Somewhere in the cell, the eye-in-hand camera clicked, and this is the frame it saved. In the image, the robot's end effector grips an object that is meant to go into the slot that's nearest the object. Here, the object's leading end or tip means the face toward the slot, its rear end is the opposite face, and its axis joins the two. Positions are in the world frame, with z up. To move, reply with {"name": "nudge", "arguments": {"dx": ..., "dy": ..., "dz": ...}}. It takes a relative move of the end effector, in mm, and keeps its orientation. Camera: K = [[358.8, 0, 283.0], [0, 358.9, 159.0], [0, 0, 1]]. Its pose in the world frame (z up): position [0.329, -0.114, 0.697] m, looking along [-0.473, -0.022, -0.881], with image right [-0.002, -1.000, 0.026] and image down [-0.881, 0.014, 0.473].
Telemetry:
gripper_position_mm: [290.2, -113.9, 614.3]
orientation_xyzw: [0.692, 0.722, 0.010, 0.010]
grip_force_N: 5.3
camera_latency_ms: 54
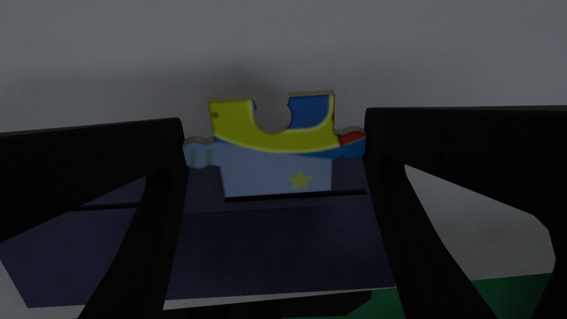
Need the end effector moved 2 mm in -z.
{"name": "nudge", "arguments": {"dx": 0.0, "dy": 0.0, "dz": -2.0}}

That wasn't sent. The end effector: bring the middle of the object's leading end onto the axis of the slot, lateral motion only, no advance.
{"name": "nudge", "arguments": {"dx": 0.3, "dy": -5.2, "dz": -19.0}}
